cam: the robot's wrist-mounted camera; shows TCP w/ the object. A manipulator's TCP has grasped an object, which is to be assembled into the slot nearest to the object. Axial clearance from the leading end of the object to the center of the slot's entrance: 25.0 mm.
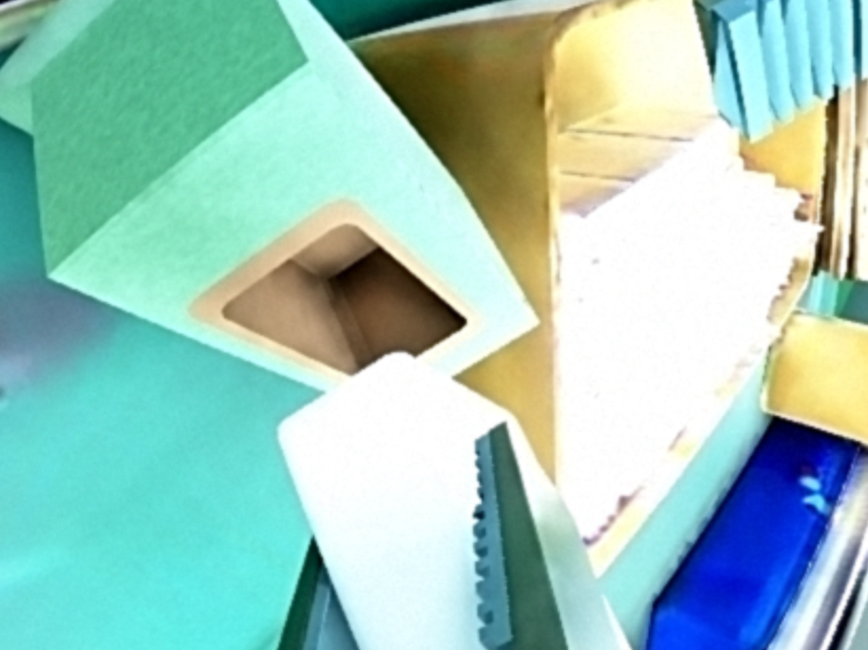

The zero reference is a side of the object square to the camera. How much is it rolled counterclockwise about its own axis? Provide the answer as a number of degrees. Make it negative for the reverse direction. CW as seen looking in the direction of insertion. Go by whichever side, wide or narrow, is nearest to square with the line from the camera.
19
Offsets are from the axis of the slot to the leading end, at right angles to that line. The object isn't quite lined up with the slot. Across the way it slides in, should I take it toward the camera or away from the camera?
away
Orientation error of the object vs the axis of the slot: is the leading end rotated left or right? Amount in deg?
0°
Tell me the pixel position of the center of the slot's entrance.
[361, 318]
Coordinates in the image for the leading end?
[408, 415]
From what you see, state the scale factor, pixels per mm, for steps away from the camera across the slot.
2.3
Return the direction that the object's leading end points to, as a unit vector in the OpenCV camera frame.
[-0.39, -0.82, 0.42]
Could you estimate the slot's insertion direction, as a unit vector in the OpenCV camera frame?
[-0.40, -0.82, 0.41]
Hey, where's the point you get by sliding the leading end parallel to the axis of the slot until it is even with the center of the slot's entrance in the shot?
[361, 311]
